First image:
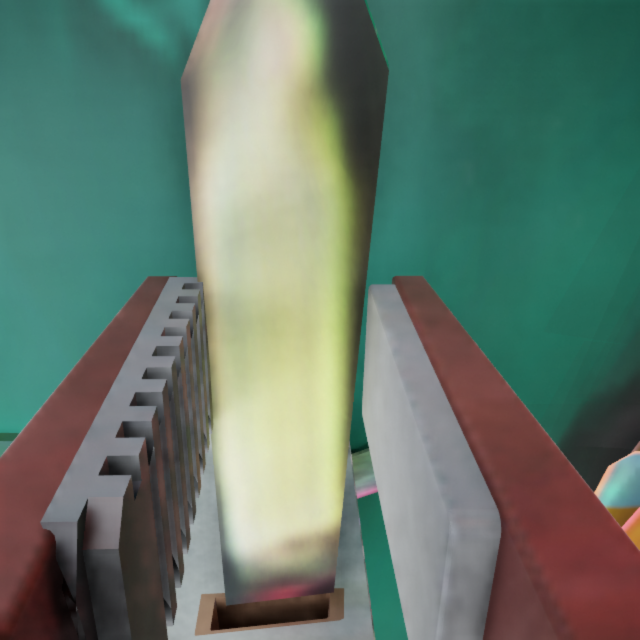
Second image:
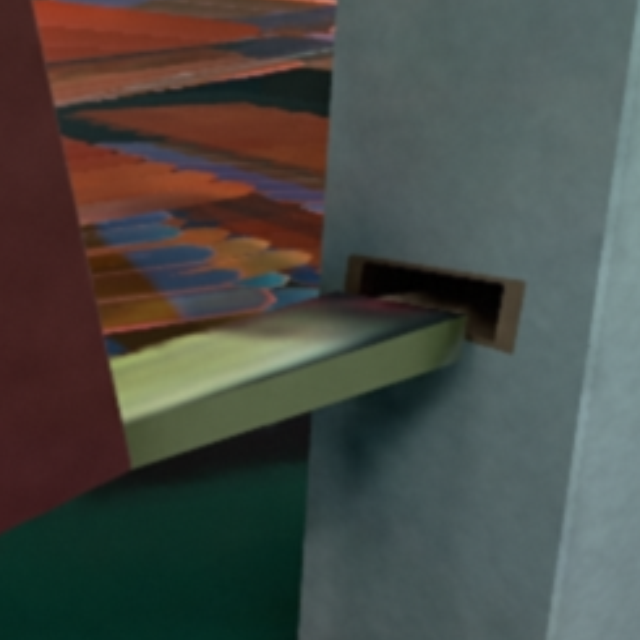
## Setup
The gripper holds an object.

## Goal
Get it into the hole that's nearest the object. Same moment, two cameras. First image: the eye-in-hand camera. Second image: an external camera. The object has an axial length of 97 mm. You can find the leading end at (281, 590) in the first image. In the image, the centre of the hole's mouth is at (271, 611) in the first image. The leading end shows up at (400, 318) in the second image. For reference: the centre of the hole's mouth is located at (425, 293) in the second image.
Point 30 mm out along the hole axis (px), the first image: (269, 502)
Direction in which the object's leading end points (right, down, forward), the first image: [-0.03, 0.85, 0.53]
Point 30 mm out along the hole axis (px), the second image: (163, 334)
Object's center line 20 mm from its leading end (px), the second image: (232, 369)
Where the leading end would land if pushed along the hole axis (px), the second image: (411, 316)
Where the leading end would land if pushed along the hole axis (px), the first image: (281, 595)

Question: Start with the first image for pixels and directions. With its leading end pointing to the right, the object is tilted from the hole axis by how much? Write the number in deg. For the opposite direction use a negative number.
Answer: 0

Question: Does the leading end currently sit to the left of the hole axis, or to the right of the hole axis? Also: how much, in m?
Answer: 0.0016 m right

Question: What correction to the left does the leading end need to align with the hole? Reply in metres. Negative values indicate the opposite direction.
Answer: 0.0016

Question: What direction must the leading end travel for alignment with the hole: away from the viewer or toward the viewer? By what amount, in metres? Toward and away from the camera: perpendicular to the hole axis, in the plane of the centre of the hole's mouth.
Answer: 0.0026 m toward

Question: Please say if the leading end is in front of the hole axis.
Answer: No

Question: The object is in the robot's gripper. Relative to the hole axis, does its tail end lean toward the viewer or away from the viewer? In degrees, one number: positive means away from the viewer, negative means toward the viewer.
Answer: 7

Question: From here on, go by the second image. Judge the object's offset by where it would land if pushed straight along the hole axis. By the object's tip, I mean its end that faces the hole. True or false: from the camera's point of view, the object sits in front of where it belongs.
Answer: False

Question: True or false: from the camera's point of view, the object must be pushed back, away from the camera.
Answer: False
